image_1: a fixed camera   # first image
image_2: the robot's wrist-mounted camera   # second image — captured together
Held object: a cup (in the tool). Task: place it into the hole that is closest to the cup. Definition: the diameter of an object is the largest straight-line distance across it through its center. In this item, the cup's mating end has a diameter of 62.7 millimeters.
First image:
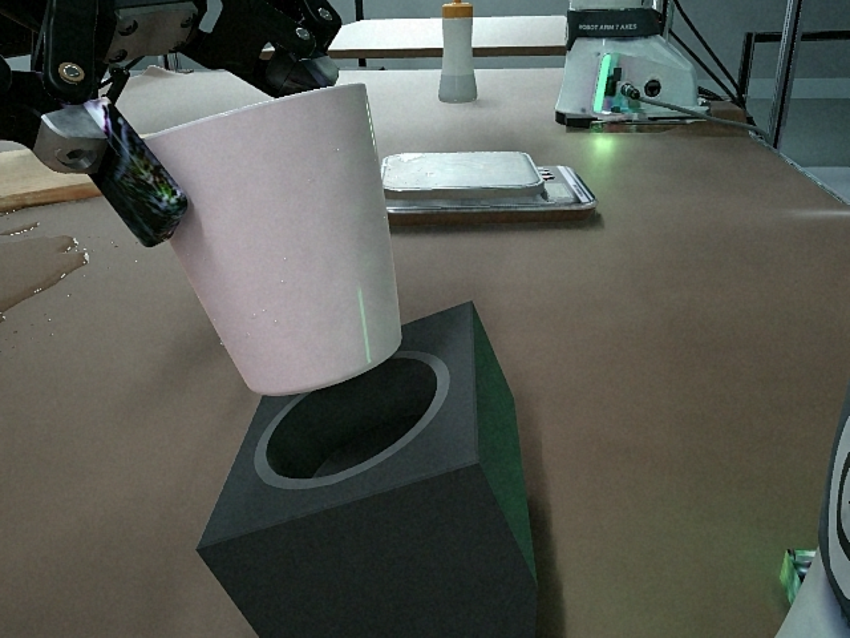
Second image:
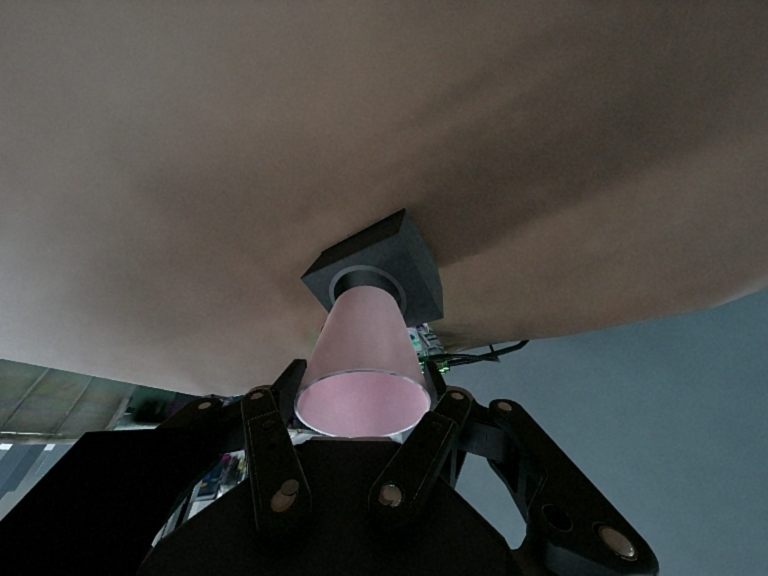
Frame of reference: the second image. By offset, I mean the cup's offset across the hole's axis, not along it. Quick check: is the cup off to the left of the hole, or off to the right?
It's off to the right.
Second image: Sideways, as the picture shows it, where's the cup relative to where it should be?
Too far right
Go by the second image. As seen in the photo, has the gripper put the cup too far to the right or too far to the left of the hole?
It has put it too far to the right.
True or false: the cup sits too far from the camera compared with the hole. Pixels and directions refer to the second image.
False
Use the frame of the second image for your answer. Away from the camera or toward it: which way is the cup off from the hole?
toward
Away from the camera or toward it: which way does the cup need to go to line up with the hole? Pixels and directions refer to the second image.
away
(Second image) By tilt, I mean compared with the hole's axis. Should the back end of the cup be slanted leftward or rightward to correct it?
It should be slanted leftward.
